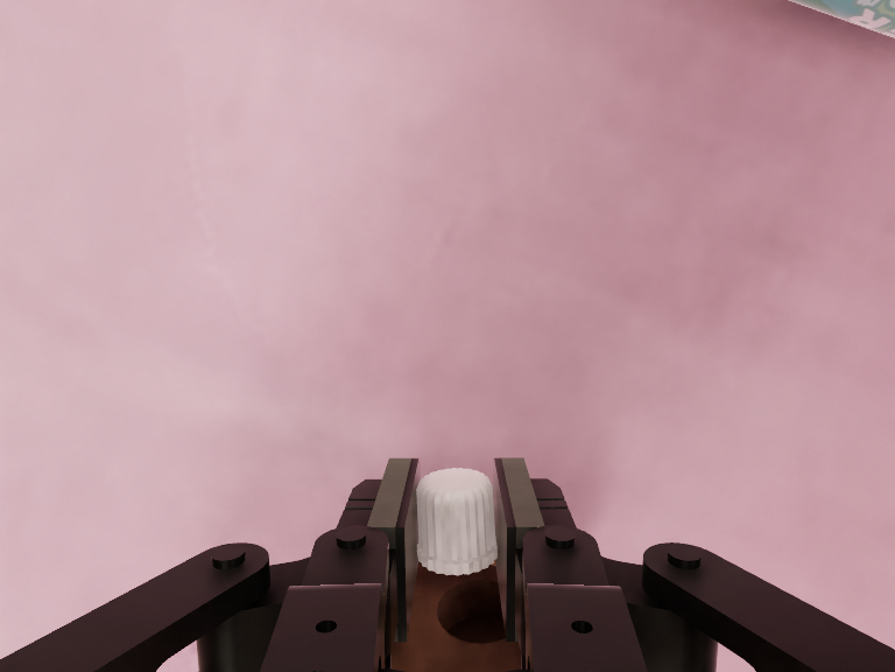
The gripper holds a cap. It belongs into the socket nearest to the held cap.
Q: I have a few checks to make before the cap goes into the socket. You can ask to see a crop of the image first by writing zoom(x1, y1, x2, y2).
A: zoom(320, 392, 600, 672)
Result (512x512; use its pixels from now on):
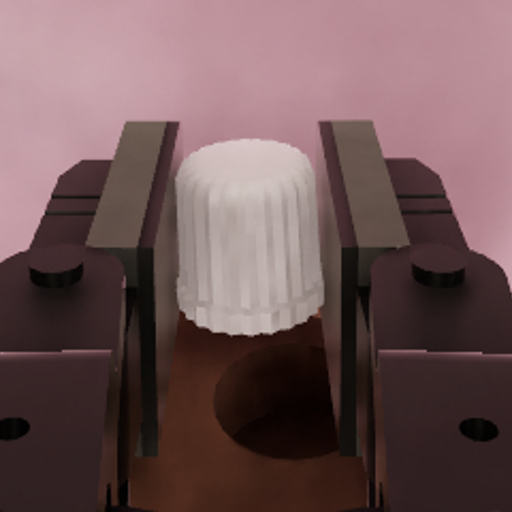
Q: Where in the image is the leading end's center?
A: (251,296)
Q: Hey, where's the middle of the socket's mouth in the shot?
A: (292,398)
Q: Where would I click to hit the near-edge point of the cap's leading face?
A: (251,336)
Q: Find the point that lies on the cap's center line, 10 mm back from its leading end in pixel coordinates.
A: (247,217)
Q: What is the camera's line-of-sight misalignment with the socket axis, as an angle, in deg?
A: 48
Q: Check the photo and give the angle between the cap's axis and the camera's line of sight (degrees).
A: 62
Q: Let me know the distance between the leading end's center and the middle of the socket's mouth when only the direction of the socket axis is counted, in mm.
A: 9
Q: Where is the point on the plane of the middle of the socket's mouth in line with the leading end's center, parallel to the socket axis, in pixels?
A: (254,359)
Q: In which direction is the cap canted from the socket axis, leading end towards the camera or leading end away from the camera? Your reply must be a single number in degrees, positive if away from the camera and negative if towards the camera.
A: -10
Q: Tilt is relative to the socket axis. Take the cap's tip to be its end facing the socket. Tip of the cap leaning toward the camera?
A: Yes
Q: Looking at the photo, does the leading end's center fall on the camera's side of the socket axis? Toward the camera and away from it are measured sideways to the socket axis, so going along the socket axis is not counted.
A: No
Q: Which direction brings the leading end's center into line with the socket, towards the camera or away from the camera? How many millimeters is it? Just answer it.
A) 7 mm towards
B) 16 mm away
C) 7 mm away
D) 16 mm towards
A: A
